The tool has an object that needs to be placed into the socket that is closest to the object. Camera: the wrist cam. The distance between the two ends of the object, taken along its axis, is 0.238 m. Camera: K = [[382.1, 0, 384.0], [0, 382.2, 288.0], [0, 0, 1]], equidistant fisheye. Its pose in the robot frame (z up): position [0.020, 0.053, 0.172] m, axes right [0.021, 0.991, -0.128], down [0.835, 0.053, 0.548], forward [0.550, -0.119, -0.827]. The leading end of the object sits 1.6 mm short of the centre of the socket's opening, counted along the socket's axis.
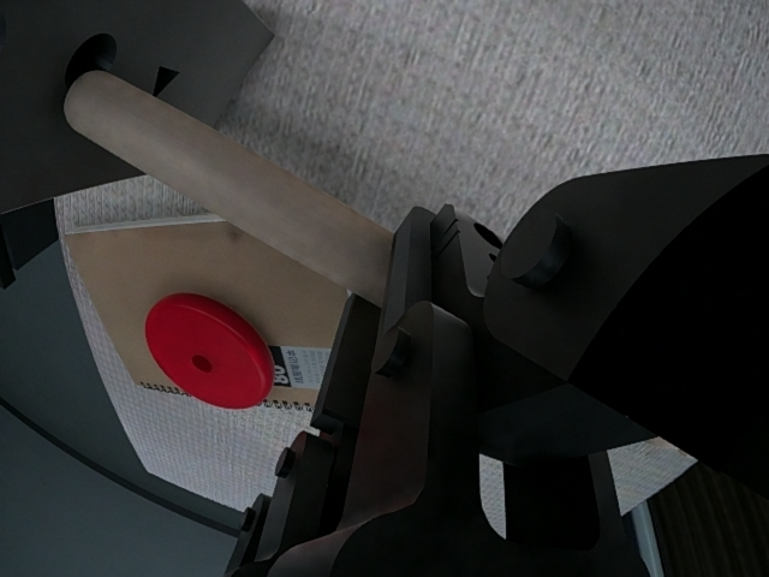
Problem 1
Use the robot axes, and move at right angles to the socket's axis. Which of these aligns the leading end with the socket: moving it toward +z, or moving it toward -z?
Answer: -z
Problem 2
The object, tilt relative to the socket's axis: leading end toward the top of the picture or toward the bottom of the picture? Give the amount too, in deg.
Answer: down, 6°
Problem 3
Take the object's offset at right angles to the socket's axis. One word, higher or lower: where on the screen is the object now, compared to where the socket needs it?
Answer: lower
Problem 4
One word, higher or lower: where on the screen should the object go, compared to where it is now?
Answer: higher
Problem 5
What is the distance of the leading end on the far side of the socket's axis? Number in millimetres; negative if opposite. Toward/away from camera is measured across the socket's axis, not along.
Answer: 1
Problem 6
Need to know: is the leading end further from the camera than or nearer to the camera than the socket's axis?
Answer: further
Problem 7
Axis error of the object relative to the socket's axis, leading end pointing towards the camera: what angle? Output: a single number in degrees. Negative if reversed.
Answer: -1
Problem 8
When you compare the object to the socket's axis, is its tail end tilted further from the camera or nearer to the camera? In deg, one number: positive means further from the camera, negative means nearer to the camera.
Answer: -1
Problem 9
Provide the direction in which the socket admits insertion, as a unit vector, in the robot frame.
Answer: [-0.61, -0.79, 0.00]
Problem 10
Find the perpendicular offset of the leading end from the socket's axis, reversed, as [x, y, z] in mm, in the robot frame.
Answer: [-5.3, 4.2, -2.7]
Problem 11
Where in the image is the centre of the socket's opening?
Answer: (91, 64)
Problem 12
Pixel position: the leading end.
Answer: (79, 94)
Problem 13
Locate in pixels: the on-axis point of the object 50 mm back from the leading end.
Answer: (246, 183)
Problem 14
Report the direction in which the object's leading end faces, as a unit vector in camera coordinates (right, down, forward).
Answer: [-0.85, -0.47, -0.22]
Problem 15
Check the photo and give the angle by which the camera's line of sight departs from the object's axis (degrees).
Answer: 49°
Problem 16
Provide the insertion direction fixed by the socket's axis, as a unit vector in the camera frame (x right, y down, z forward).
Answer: [-0.80, -0.55, -0.24]
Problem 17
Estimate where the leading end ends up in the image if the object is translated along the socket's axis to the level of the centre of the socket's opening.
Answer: (76, 91)
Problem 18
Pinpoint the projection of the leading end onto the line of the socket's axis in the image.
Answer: (95, 67)
